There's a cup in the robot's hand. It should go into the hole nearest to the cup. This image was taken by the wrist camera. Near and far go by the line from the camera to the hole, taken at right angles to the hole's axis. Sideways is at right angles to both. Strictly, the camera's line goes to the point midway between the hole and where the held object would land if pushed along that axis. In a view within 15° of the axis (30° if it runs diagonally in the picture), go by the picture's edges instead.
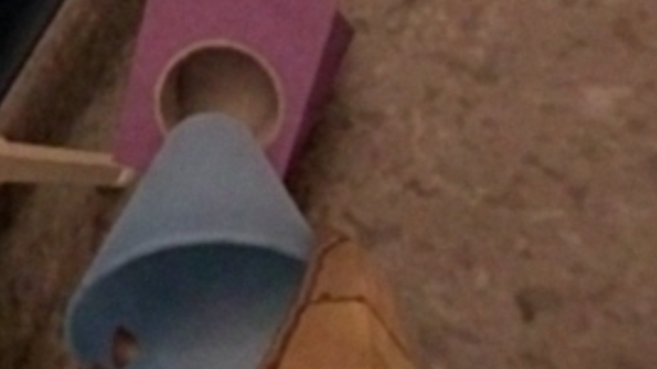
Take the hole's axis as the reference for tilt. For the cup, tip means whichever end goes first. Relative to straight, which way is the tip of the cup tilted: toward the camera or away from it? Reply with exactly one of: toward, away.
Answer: toward
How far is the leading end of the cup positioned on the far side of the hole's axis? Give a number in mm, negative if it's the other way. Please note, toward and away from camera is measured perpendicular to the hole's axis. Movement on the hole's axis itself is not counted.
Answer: 16
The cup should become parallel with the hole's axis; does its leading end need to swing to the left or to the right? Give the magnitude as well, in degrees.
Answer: 14° right
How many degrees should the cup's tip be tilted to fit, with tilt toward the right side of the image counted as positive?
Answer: 14°
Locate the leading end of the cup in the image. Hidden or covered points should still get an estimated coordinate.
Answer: (210, 147)
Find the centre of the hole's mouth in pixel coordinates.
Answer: (218, 105)
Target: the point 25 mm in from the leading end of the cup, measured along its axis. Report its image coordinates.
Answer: (210, 182)
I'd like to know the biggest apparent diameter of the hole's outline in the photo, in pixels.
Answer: 120
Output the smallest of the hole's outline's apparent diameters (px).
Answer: 115
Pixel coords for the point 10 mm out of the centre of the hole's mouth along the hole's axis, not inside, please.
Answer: (216, 110)
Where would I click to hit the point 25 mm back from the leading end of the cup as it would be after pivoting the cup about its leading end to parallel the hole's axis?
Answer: (202, 167)
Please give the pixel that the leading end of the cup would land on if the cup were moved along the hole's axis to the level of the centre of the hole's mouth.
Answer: (215, 136)
